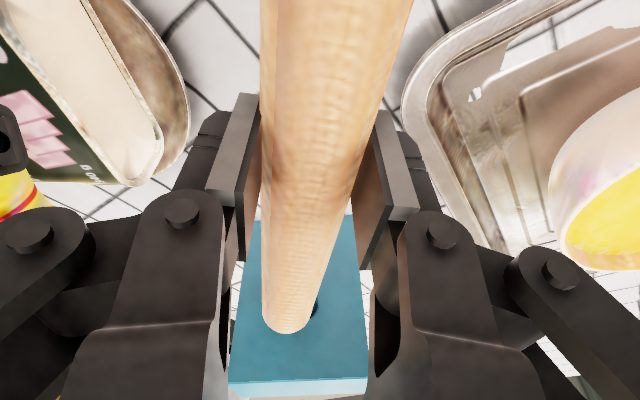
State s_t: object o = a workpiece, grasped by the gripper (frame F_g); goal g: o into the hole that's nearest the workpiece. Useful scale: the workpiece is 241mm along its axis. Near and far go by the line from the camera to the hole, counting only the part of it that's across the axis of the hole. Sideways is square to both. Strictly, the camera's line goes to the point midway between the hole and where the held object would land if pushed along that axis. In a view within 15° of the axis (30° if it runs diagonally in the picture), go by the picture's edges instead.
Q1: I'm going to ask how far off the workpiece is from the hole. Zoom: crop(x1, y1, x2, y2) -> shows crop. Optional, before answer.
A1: crop(150, 180, 370, 400)
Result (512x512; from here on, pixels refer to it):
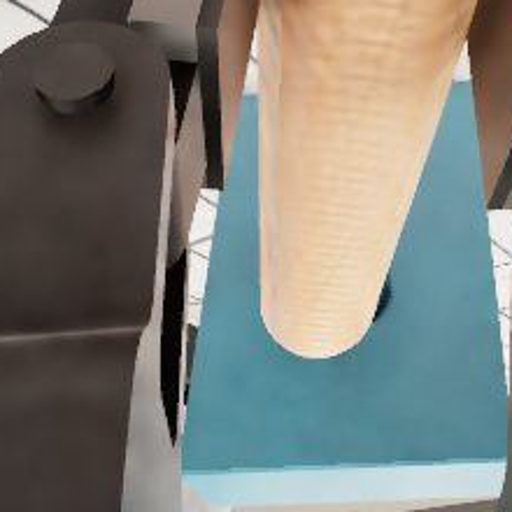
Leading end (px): (318, 304)
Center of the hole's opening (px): (342, 285)
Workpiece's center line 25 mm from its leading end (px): (325, 259)
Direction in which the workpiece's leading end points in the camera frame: [-0.14, 0.63, 0.77]
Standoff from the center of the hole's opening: 25.7 mm
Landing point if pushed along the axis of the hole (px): (333, 345)

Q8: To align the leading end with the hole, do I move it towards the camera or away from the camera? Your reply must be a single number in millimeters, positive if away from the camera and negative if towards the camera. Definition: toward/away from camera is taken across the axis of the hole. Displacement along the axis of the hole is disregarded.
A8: 14.0

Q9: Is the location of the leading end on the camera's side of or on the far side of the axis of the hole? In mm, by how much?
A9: 14.0 mm to the camera's side

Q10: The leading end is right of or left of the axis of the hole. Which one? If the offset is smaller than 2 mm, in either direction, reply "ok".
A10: Left

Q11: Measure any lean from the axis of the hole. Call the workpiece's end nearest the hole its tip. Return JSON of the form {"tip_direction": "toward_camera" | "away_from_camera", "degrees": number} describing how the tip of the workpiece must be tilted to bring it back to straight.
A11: {"tip_direction": "toward_camera", "degrees": 6}

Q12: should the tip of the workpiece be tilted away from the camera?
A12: no
